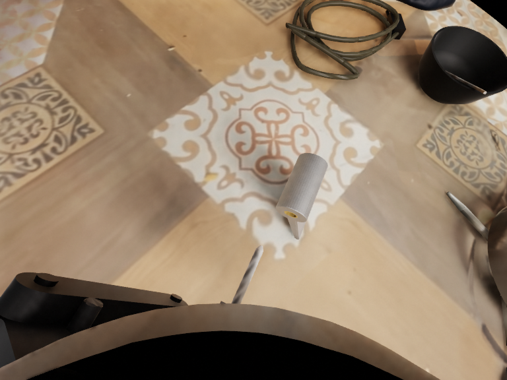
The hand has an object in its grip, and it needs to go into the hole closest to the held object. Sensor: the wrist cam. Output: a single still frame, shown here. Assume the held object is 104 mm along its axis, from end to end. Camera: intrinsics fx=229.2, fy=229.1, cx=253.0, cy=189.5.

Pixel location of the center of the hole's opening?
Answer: [290, 214]
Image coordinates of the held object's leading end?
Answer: [261, 245]
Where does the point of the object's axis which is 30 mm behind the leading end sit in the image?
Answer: [241, 290]
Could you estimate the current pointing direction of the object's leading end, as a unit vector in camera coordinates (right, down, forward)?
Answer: [0.42, -0.86, 0.28]
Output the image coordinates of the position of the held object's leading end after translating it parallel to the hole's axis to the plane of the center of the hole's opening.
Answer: [278, 208]
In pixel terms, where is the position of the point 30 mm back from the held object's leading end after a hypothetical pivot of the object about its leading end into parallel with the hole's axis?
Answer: [241, 290]
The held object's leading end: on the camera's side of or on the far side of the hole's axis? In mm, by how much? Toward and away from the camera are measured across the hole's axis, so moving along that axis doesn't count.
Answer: Hard to tell from this view: somewhere between 8.0 mm to the camera's side and 2.0 mm to the far side. A closer look or another angle would help.
